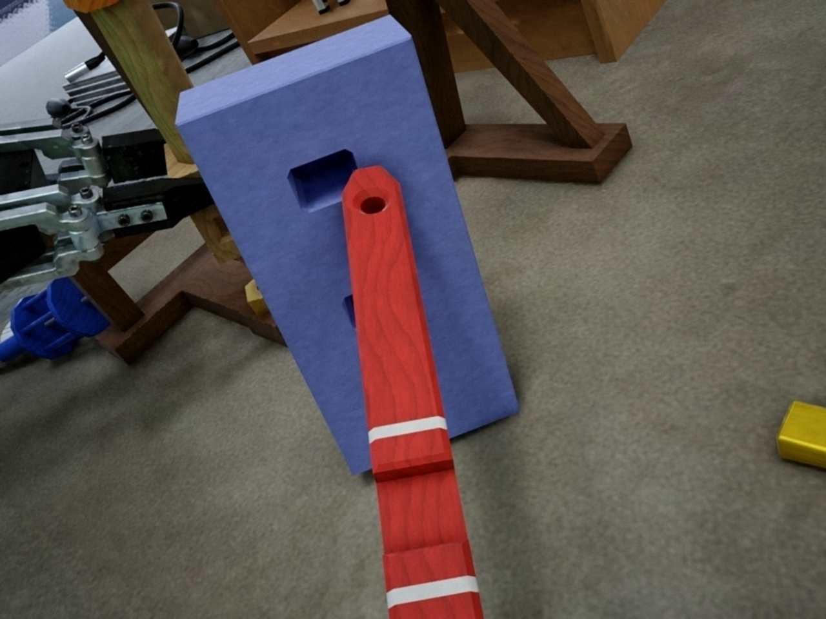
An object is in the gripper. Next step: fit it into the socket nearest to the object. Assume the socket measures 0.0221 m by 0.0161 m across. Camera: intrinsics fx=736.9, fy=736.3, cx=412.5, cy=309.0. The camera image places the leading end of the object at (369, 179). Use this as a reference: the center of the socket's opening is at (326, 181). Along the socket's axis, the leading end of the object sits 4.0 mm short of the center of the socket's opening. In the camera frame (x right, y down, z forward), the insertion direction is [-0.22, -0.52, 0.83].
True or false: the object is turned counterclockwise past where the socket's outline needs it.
False
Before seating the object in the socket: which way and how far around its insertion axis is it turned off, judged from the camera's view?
clockwise 7°
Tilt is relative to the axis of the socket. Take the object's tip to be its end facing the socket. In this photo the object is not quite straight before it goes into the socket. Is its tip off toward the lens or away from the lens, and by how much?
Toward the lens, 15°
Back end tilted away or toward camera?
away
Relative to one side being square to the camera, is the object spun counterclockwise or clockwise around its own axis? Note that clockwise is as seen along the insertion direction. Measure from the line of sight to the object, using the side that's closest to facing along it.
counterclockwise
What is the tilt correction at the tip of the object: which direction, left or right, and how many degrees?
Left, 9°
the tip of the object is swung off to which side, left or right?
right
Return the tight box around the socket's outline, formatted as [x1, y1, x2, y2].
[284, 146, 367, 215]
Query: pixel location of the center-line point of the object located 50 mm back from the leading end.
(387, 296)
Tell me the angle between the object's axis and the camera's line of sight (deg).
40°
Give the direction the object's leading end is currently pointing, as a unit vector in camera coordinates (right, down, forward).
[-0.14, -0.75, 0.64]
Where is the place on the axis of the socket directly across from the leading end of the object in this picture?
(328, 186)
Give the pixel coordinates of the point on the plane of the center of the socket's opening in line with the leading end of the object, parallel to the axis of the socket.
(367, 174)
